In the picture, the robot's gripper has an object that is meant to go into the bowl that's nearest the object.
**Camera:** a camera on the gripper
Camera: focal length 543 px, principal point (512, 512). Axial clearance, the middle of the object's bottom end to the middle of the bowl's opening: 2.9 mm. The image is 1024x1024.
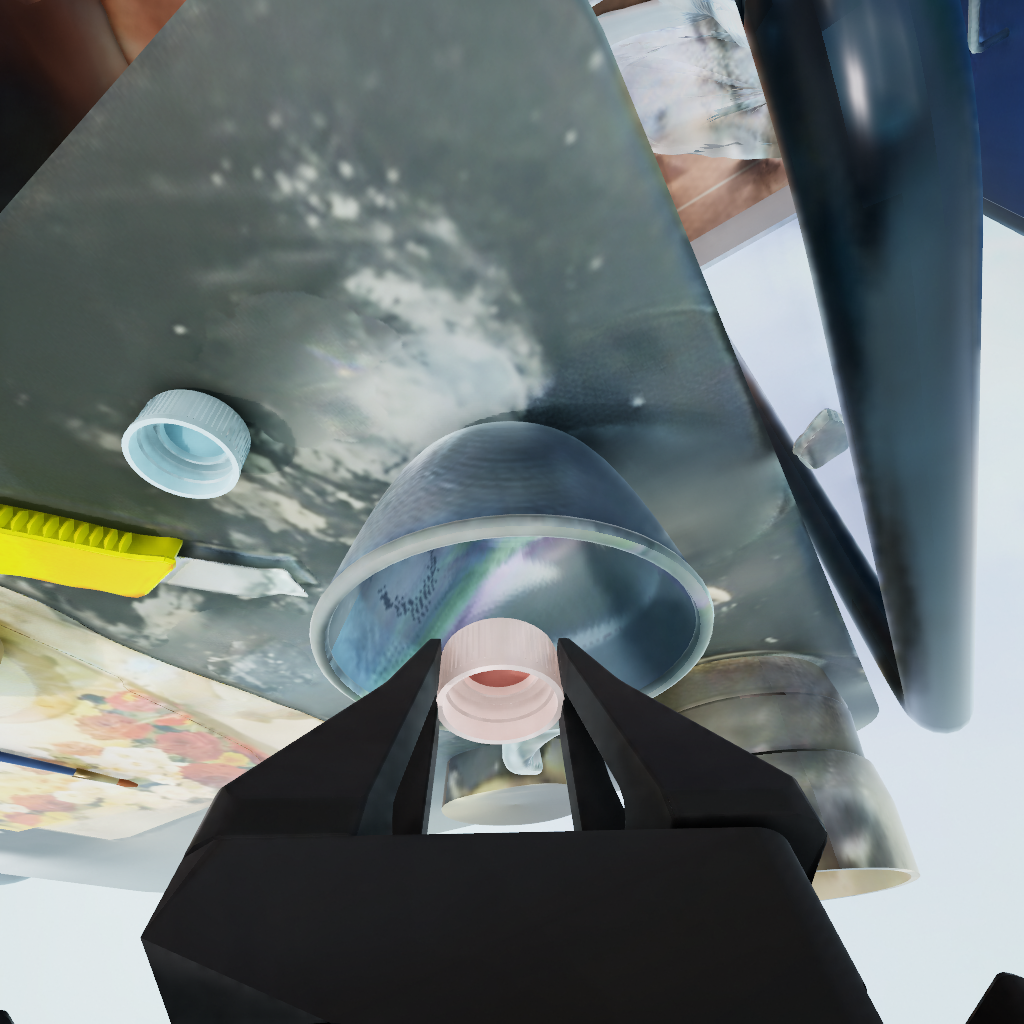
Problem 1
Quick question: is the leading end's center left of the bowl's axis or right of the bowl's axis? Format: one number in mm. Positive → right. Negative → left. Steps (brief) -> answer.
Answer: Leading end at (499, 655), bowl at (514, 658)
Gap along the axis ≈ 2.9 mm
Pushed straight in, it lands at (498, 645)
Its miss has a component of 15.2 px left
Scale that way ≈ 3.62 px/mm
Offset = 15.2 / 3.62 = 4.2 mm
Answer: -4.2
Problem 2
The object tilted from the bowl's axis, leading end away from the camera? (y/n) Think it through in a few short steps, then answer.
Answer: Leading end at (499, 655)
10 mm back along its center line: (499, 686)
If it were straight, that would be at (500, 690)
The difference has a component of 3.5 px toward the camera
At about 1.8 px/mm, that's 3.5 / 1.8 = 1.9 mm
Its rear end leans asin(1.9 / 10) = 11° that way, so its leading end points away from the camera
Answer: yes
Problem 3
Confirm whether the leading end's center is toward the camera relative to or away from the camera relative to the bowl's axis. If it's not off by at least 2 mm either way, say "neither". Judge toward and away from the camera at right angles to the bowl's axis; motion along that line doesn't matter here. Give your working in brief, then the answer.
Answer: Leading end at (499, 655), bowl at (514, 658)
Gap along the axis ≈ 2.9 mm
Pushed straight in, it lands at (498, 645)
Its miss has a component of 13.8 px toward the camera
Scale that way ≈ 1.82 px/mm
Offset = 13.8 / 1.82 = 7.6 mm
Answer: toward
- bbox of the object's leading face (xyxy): [442, 615, 554, 690]
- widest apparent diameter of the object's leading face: 112 px
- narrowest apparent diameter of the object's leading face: 75 px
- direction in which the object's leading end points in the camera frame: [-0.04, -0.57, 0.82]
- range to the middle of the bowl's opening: 15.8 cm
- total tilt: 11°
